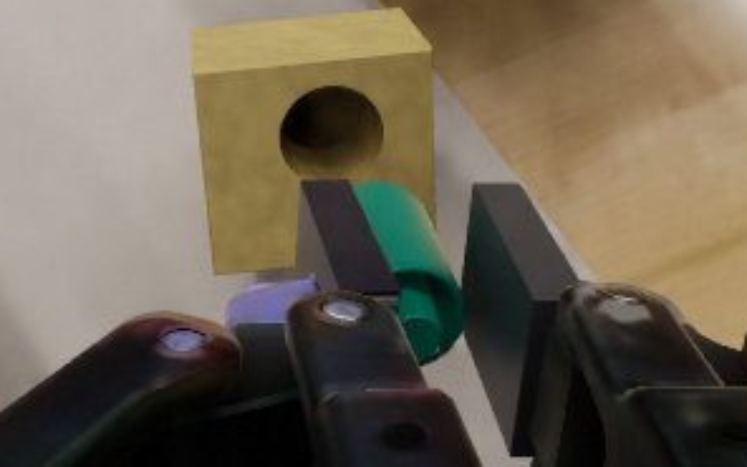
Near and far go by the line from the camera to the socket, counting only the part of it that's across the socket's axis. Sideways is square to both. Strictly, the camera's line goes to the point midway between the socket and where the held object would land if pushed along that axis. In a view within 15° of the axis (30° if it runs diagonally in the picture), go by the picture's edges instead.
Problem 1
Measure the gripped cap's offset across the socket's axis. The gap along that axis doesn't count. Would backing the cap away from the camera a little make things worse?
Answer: Yes
